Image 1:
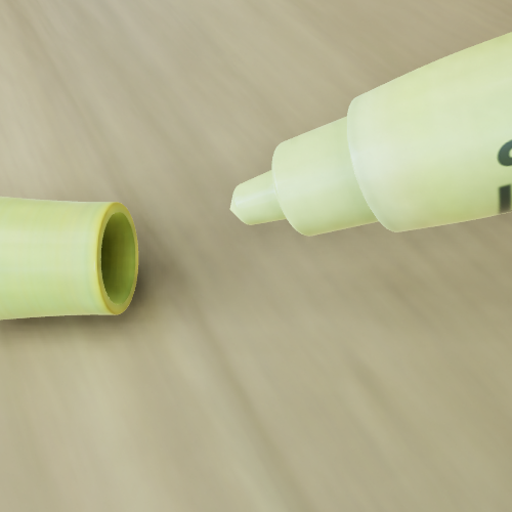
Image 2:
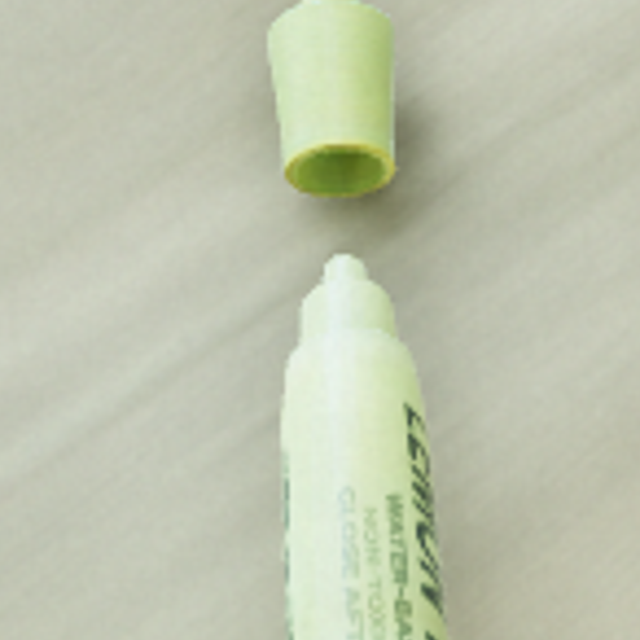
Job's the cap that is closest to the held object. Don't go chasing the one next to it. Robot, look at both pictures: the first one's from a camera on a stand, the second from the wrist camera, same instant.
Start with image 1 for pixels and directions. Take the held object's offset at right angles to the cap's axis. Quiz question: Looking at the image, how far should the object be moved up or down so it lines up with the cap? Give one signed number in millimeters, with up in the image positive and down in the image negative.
-6.3 mm

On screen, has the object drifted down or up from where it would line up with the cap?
Up

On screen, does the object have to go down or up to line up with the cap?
Down

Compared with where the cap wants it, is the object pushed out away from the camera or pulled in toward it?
Pulled in

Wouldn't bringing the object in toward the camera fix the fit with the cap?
No

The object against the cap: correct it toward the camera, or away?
away

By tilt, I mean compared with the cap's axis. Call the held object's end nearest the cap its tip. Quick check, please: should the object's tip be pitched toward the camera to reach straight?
Yes

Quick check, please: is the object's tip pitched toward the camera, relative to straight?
No

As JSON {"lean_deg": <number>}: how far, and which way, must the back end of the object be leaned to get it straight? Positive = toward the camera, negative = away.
{"lean_deg": -13}

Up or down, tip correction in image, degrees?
Up 14°

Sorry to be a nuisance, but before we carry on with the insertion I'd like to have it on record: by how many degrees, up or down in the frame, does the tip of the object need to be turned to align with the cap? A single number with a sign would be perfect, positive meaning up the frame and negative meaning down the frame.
+14°
